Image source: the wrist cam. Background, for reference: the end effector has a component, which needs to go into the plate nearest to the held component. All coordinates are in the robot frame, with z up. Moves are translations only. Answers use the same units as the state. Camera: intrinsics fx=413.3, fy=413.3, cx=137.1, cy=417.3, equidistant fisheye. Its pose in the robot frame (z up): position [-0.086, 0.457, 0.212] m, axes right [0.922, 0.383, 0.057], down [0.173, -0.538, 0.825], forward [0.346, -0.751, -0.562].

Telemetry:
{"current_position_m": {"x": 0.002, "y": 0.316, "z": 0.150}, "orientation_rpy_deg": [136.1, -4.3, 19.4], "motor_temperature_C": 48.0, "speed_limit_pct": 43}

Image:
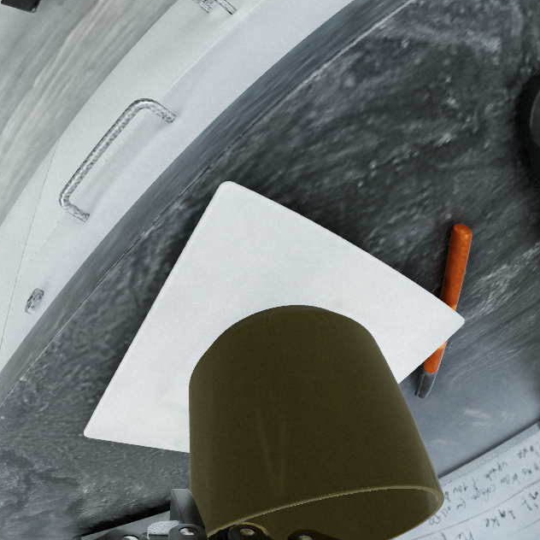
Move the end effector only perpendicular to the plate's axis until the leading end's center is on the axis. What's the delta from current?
{"x": 0.020, "y": -0.018, "z": 0.000}

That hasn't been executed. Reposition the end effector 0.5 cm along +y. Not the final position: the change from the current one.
{"x": 0.000, "y": 0.005, "z": 0.000}

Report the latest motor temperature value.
48.0 C
